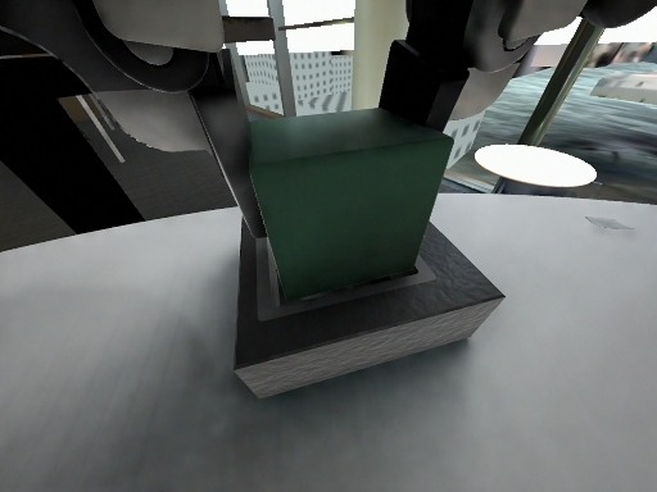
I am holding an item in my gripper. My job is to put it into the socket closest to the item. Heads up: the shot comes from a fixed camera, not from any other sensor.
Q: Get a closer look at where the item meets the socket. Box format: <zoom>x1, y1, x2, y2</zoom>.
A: <zoom>190, 50, 560, 420</zoom>
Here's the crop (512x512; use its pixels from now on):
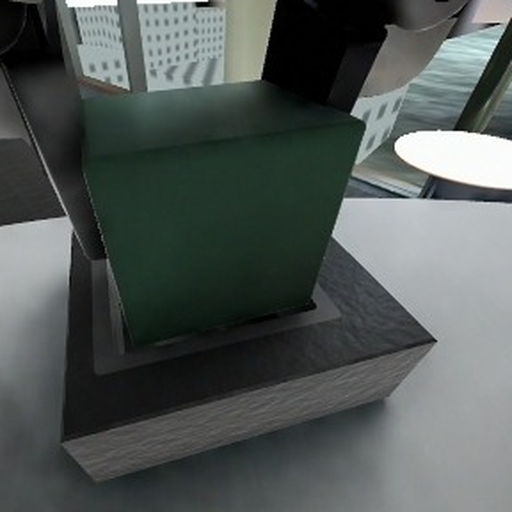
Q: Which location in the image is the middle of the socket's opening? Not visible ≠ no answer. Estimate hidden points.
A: [198, 271]
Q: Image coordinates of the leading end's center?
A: [203, 276]
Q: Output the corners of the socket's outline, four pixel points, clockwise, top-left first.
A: [105, 242], [251, 217], [319, 308], [113, 356]
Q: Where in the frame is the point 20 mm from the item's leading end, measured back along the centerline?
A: [202, 198]
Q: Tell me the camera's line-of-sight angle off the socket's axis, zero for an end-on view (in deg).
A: 47°
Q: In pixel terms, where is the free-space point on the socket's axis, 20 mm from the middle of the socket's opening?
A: [196, 197]
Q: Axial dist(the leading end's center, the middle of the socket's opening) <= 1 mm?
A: yes
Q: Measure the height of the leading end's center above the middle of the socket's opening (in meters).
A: 0.0009 m
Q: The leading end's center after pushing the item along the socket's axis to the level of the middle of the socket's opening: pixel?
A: [203, 278]
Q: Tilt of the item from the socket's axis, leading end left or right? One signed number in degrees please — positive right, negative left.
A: 0
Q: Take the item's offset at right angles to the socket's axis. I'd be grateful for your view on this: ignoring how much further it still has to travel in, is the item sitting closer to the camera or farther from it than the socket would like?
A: closer
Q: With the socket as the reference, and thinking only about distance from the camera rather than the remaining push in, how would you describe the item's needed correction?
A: Further from the camera
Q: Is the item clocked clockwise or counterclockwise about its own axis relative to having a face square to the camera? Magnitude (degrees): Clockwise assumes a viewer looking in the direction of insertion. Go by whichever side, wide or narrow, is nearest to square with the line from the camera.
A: counterclockwise, 17°
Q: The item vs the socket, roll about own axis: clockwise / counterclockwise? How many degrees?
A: counterclockwise, 2°
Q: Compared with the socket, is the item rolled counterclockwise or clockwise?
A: counterclockwise
